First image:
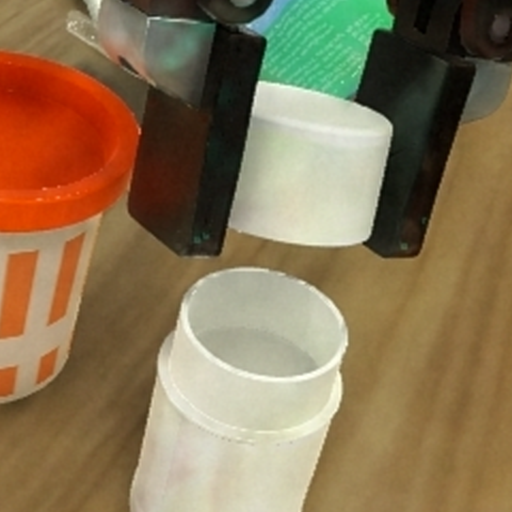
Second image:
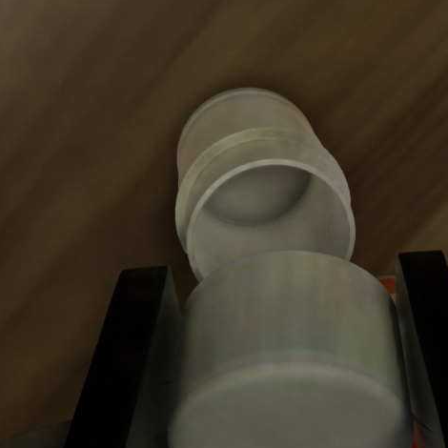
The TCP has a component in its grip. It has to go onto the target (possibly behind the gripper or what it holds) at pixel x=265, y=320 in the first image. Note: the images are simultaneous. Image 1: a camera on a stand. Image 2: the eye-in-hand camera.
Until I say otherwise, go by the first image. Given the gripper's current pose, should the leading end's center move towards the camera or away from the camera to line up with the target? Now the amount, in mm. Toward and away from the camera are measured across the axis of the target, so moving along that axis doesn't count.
Towards, 5 mm
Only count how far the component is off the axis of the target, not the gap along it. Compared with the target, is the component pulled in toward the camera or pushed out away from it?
Pushed out
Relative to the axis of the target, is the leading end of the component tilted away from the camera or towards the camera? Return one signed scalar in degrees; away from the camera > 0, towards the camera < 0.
-19.9
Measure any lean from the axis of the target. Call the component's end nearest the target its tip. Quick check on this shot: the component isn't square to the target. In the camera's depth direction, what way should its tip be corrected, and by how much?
Away from the camera, 19.9°
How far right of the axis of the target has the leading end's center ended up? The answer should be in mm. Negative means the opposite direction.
-3
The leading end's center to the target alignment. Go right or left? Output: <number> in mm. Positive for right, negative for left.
3
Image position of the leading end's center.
(276, 214)
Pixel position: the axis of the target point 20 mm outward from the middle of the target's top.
(289, 229)
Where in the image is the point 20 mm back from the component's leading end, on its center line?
(301, 101)
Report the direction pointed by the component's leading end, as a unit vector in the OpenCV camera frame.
[-0.22, 0.96, 0.17]
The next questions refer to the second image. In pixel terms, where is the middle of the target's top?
(273, 240)
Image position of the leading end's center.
(289, 327)
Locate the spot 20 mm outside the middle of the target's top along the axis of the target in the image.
(291, 298)
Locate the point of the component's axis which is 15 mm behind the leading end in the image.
(290, 415)
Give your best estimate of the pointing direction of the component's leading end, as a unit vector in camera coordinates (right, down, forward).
[-0.01, -0.61, 0.79]
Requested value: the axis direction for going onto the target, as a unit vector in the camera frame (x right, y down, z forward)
[-0.16, -0.32, 0.93]
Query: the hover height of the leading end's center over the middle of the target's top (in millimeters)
19 mm
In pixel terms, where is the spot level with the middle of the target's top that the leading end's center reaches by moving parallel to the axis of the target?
(272, 269)
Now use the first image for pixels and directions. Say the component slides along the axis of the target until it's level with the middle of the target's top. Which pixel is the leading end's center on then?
(254, 300)
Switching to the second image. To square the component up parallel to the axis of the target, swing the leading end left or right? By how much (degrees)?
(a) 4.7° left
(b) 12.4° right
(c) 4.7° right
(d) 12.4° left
d
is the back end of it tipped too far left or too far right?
left
